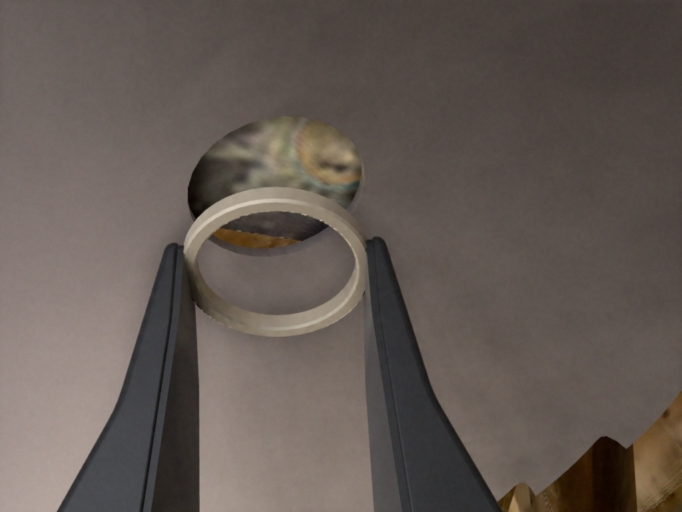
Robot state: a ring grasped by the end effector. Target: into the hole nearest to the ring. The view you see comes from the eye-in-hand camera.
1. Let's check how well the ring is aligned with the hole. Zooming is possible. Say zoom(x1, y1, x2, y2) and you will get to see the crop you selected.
zoom(60, 10, 470, 420)
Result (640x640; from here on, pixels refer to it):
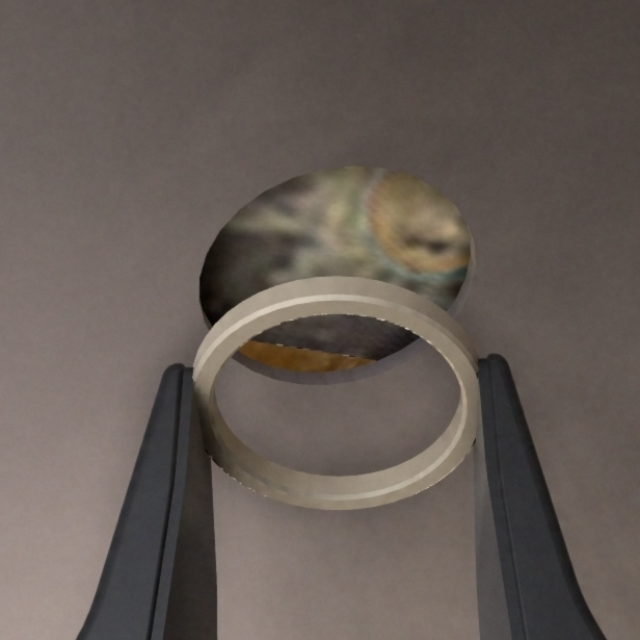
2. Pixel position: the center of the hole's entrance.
[340, 283]
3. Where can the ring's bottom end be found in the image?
[338, 390]
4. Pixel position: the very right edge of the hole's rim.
[475, 246]
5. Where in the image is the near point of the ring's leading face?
[308, 276]
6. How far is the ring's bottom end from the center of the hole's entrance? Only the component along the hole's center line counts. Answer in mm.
12.1 mm
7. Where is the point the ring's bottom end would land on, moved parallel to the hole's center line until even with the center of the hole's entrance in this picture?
[319, 314]
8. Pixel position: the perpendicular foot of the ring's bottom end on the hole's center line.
[361, 358]
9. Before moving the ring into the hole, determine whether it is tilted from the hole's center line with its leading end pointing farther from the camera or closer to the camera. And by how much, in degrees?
Farther, 4°
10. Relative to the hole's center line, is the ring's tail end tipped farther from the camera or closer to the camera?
Closer
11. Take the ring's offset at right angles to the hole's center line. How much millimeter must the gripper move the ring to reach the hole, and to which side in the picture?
3.2 mm to the right
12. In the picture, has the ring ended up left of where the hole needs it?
Yes
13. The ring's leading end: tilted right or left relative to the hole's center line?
Right
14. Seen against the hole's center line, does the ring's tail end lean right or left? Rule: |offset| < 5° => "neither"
Left
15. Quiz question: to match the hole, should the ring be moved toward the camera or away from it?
Toward it
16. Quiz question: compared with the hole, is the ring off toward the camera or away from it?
Away from it
